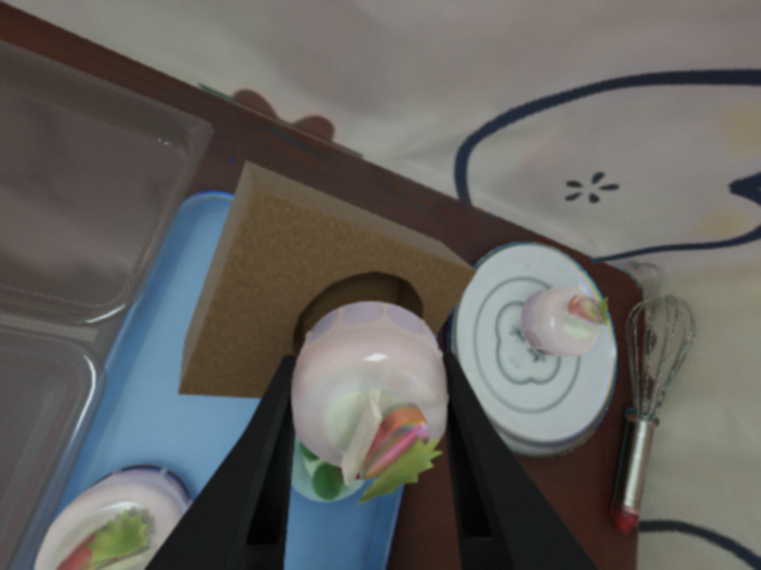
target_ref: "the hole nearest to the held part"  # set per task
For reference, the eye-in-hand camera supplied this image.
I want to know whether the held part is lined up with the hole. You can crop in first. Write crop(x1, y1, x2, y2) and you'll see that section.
crop(180, 190, 490, 500)
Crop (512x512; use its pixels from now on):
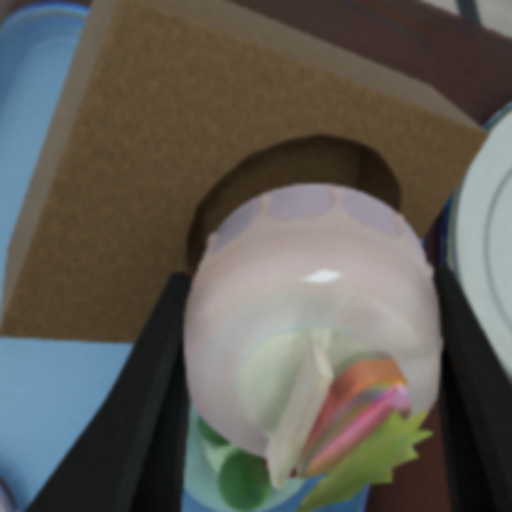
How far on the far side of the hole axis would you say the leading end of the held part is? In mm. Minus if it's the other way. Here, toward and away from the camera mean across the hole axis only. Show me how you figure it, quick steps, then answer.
Leading end at (314, 285), hole at (300, 234)
Gap along the axis ≈ 14.4 mm
Pushed straight in, it lands at (298, 253)
Its miss has a component of 16.5 px to the far side
Scale that way ≈ 2.32 px/mm
Offset = 16.5 / 2.32 = 7.1 mm
Final answer: 7.1
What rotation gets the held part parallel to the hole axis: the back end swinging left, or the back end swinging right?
right
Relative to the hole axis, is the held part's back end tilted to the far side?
no
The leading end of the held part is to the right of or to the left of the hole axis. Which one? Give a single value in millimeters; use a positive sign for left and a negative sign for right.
3.1
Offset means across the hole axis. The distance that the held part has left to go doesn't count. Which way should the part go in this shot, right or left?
It should go right.
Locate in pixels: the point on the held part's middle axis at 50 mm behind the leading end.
(313, 429)
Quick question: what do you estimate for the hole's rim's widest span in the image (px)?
227 px
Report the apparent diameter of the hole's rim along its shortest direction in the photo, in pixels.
165 px
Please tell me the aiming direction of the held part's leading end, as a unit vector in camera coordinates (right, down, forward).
[-0.02, -0.40, 0.92]
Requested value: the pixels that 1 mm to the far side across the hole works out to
2.4
